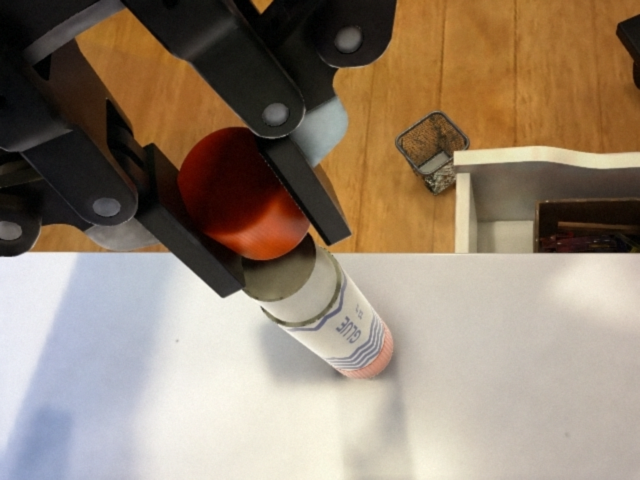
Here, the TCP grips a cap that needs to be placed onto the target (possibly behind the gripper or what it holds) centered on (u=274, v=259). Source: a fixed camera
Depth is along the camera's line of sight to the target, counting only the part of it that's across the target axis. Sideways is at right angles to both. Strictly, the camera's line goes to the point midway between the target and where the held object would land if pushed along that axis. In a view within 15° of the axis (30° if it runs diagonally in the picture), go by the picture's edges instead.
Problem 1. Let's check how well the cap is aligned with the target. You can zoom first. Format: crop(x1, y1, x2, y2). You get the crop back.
crop(100, 120, 380, 400)
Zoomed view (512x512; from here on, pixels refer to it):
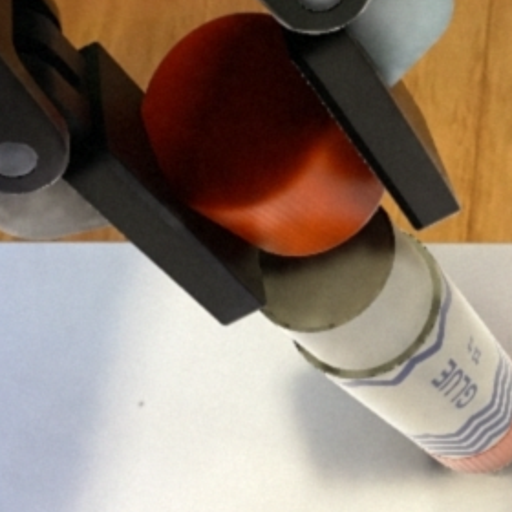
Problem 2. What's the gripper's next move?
Tilt the cap's top 5.3 degrees right and 6.3 degrees away from the camera, pivoting on its lower end. Move the cap 0.73 cm left and 0.88 cm towards the camera. Then push it straight on.
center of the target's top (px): (318, 255)
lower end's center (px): (304, 165)
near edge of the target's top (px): (367, 309)
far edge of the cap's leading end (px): (248, 108)
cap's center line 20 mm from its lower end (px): (245, 118)
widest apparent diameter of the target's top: 162 px
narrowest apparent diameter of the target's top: 137 px
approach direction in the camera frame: [0.30, 0.39, 0.87]
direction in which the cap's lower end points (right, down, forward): [0.30, 0.26, 0.92]
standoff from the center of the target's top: 0.67 cm
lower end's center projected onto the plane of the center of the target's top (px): (321, 184)
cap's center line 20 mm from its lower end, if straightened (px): (246, 98)
